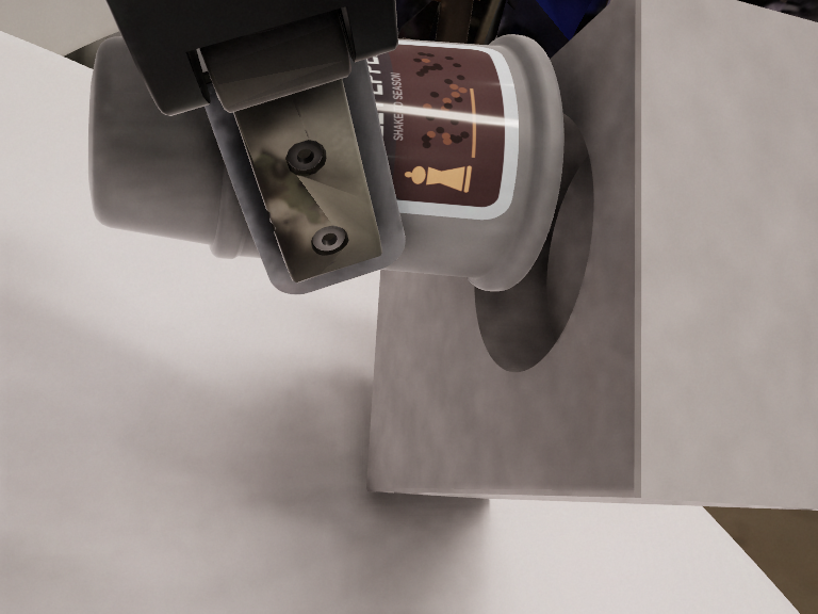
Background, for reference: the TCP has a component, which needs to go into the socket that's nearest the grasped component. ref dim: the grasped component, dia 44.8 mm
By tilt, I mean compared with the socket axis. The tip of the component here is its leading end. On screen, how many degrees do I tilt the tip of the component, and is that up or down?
6°, down
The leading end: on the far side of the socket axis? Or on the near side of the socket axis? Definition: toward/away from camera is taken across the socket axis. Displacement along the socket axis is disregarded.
far side
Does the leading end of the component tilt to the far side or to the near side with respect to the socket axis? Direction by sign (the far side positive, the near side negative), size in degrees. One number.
0
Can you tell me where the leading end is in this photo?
(509, 166)
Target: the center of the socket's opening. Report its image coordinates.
(526, 242)
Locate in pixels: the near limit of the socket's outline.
(588, 258)
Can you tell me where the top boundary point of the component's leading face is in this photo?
(521, 36)
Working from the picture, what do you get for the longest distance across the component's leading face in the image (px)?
256 px
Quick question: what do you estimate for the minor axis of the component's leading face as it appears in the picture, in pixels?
98 px
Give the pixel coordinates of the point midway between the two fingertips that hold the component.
(323, 200)
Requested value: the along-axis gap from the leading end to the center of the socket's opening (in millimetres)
3.2 mm
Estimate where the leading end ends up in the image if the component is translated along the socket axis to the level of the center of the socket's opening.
(525, 169)
